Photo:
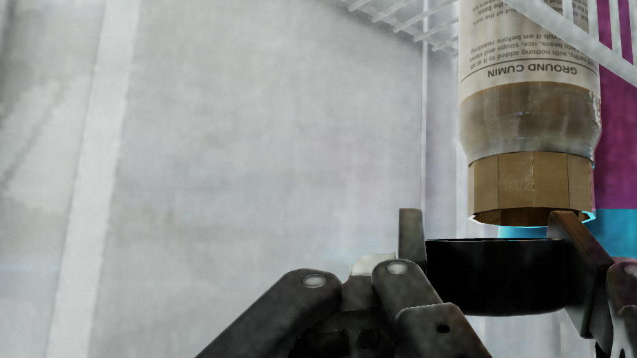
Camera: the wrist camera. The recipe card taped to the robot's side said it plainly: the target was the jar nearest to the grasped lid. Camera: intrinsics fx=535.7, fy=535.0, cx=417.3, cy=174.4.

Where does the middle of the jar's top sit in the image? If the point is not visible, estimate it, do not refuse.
[531, 219]

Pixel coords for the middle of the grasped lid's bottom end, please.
[489, 239]

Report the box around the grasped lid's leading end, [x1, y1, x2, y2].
[417, 237, 564, 241]

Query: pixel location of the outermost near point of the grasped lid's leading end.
[486, 241]

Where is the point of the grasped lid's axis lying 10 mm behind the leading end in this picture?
[490, 273]

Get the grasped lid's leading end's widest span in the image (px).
147

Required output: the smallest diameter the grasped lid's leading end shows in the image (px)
3

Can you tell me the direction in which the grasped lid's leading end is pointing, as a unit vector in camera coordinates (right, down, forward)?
[-0.01, -0.99, 0.10]

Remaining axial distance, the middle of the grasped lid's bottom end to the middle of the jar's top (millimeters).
7 mm

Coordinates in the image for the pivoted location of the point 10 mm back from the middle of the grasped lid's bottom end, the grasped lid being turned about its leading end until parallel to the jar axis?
[489, 273]

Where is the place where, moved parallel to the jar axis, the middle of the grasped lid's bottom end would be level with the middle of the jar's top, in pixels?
[489, 217]

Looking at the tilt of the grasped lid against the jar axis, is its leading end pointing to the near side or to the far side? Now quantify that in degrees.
8 degrees to the near side

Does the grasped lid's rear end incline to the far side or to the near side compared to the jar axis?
Far side

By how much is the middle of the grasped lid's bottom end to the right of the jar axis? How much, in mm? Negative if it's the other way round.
-12

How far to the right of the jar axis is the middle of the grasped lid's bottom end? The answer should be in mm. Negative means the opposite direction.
-12

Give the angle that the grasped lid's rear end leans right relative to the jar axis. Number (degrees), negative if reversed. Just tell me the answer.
1
